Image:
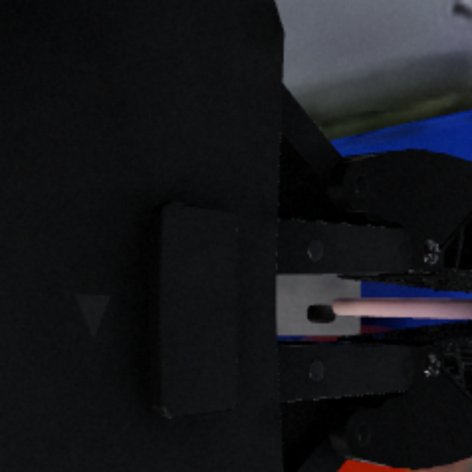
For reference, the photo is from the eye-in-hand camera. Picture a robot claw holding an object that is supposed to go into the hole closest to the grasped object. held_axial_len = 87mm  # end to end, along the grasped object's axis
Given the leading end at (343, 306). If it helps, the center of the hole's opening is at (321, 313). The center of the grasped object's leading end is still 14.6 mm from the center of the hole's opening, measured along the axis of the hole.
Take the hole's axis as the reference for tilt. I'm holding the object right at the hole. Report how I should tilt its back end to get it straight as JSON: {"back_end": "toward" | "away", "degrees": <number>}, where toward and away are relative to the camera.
{"back_end": "toward", "degrees": 3}
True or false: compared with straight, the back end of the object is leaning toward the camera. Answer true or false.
false
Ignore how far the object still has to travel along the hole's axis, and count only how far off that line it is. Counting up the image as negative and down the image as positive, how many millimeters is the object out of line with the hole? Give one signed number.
-3.2 mm
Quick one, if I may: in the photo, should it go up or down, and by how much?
Down, 3.2 mm
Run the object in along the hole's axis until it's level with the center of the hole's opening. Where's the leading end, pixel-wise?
(321, 304)
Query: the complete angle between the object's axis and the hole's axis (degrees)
4°
